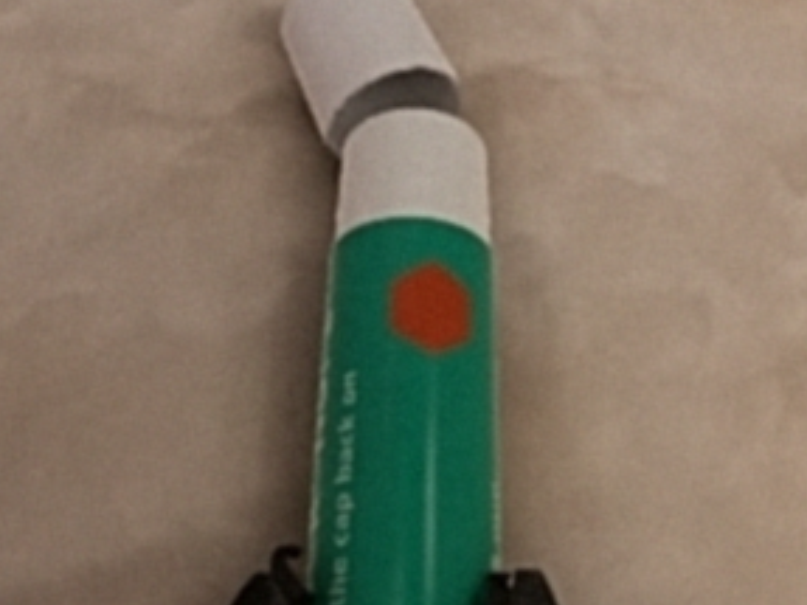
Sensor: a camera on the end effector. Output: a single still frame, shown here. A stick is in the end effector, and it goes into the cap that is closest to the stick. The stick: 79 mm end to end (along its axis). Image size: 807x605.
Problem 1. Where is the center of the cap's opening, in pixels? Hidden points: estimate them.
(395, 119)

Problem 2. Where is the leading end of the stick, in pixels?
(414, 152)

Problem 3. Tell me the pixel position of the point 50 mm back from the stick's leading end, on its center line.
(404, 545)

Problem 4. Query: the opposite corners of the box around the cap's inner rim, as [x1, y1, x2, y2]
[331, 68, 459, 166]

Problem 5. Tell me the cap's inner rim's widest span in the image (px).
140 px

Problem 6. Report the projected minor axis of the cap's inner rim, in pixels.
85 px

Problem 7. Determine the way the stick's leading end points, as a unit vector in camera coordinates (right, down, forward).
[0.01, -0.74, 0.67]

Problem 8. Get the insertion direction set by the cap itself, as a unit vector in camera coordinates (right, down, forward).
[-0.37, -0.68, 0.63]

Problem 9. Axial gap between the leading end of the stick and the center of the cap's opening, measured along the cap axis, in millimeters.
7.5 mm

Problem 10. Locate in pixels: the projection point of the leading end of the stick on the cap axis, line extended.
(416, 161)

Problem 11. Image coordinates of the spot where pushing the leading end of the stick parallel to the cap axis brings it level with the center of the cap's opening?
(393, 111)

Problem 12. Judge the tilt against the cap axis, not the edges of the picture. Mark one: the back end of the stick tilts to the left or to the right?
left

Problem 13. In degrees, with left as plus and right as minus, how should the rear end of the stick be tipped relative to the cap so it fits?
-22°

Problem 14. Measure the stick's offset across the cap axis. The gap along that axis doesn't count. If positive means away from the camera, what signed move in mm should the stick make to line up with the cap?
+1.9 mm

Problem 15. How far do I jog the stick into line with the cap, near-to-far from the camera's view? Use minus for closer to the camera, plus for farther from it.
+1.9 mm

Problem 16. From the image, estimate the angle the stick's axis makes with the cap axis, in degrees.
23 deg
